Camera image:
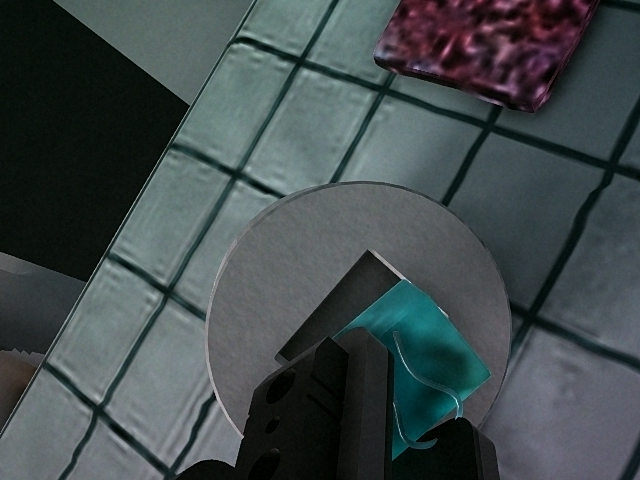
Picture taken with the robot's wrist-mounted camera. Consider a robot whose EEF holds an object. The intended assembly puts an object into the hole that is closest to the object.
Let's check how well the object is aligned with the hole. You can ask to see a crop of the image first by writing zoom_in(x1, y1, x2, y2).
zoom_in(270, 170, 580, 480)
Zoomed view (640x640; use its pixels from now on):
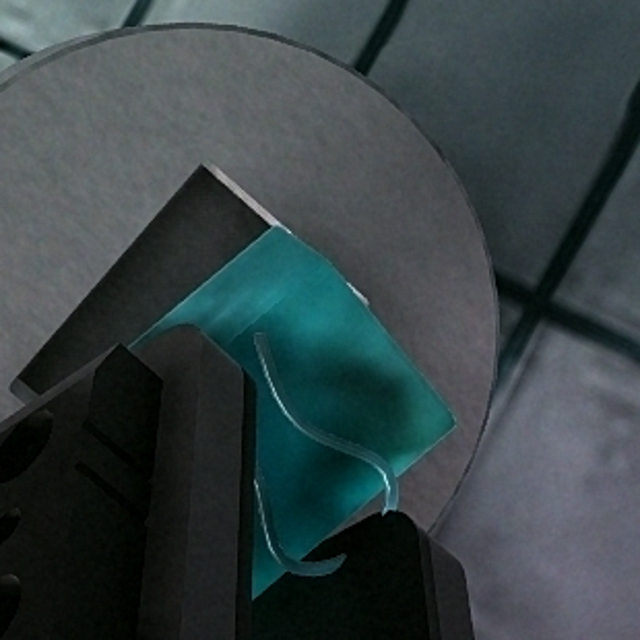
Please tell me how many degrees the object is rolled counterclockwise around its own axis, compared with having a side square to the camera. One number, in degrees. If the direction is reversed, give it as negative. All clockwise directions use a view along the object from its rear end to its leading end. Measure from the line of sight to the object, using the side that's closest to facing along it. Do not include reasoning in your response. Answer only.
-3
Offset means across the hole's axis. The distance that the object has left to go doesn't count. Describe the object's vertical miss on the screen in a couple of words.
Too far down
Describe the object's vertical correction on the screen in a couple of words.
Move it up
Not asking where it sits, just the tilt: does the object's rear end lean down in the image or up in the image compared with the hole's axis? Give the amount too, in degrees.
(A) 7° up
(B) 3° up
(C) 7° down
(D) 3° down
C
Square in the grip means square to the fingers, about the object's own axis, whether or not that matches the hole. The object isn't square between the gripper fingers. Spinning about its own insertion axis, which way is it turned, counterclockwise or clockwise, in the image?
clockwise
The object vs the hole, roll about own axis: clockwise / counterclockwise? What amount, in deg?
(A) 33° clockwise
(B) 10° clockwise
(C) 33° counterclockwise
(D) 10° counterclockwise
B
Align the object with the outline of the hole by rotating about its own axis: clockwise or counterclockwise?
counterclockwise
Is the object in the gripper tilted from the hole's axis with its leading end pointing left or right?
left
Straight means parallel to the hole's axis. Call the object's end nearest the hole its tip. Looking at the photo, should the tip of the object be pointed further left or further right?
It should be pointed further right.
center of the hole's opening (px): (190, 345)
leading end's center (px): (219, 381)
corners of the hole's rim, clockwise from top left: (205, 157), (371, 303), (175, 530), (6, 388)
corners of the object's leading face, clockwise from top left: (50, 403), (271, 219), (379, 360), (168, 539)
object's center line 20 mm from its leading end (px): (289, 460)
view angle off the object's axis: 27°
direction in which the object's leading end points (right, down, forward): [-0.23, -0.19, 0.95]
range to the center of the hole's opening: 16.0 cm
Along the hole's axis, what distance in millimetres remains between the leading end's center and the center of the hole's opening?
Hard to tell when looking along the axis: roughly 1 to 18 mm. A side view would settle it.
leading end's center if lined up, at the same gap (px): (206, 363)
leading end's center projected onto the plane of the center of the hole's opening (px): (202, 362)
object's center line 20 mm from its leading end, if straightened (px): (263, 431)
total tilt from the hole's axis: 10°
